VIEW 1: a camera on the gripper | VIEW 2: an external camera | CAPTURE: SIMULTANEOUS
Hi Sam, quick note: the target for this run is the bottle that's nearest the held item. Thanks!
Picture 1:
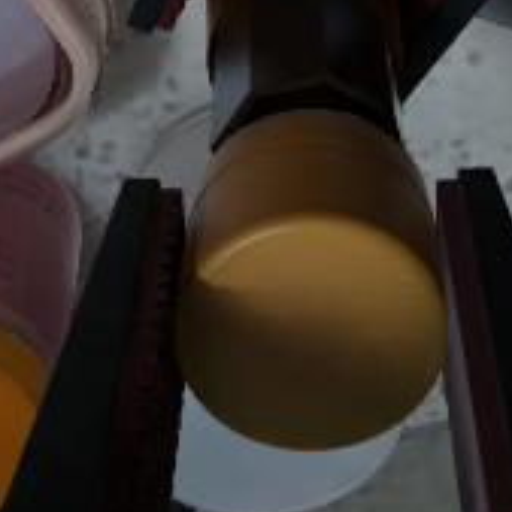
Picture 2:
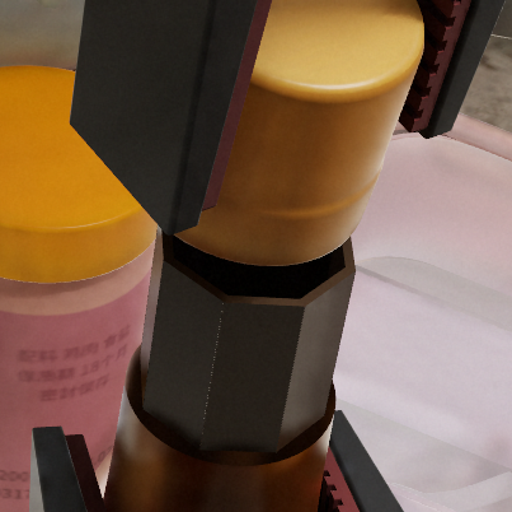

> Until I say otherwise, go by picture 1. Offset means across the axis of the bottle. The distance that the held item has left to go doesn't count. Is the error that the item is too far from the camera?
Yes

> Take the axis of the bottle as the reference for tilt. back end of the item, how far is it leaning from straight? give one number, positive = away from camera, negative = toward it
-6°

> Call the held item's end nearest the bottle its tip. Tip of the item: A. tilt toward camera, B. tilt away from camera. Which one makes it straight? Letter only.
A
